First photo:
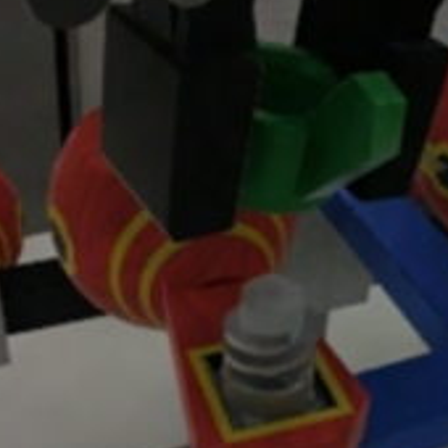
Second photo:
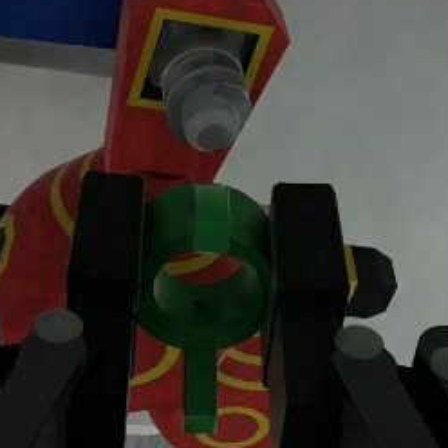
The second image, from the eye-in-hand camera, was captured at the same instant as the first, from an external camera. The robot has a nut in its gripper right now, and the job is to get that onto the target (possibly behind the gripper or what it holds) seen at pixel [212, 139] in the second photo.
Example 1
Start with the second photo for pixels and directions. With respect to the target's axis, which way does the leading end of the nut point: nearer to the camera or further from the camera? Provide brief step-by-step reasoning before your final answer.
If it were straight, the nut would be seen about 45° from end-on
It's seen about 36° from end-on
Its tail end leans 45 - 36 = 9° nearer to the camera, so its leading end points further from the camera
So: Further

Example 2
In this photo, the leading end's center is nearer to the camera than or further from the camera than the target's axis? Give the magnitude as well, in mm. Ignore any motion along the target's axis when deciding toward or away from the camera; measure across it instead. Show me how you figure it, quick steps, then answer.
The second photo: leading end at (200, 240), target at (212, 139)
The first photo: leading end at (258, 165), target at (273, 283)
Let g be the gap along the axis, d the offset away from the second photo's camera, and s the offset to the right in the second photo
s ≈ -3.1 mm
In the second photo it looks 12.2 mm out along the axis: 0.66 g + 0.75 d + 0.01 s = 12.2
In the first photo it looks -2.5 mm across the axis (right is positive): -0.7 d - 0.72 s = -2.5
Solving: g = 10.8 mm, d = 6.8 mm
So: Further, 6.8 mm

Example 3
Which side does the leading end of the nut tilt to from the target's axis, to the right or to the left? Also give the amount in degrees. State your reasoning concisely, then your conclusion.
Leading end at (200, 240)
10 mm back along its center line: (202, 289)
If it were straight, that would be at (207, 299)
The difference has a component of 3.5 px to the left
At about 8.45 px/mm, that's 3.5 / 8.45 = 0.4 mm
Its tail end leans asin(0.4 / 10) = 2° that way, so its leading end points to the right
So: Right, 2°

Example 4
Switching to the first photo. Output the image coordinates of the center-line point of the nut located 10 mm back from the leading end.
(276, 88)

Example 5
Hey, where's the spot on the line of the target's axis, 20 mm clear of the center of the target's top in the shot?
(285, 119)

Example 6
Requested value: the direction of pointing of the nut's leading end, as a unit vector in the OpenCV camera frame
[-0.23, 0.70, 0.68]

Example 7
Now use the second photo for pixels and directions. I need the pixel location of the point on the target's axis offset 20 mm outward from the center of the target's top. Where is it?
(228, 252)

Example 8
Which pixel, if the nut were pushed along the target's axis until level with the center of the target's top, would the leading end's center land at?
(193, 181)

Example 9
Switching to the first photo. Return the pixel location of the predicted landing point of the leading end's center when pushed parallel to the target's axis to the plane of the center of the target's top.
(254, 245)

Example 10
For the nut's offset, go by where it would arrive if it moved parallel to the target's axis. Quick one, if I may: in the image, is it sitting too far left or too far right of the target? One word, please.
left

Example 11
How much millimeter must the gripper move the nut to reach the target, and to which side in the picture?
2.4 mm to the right
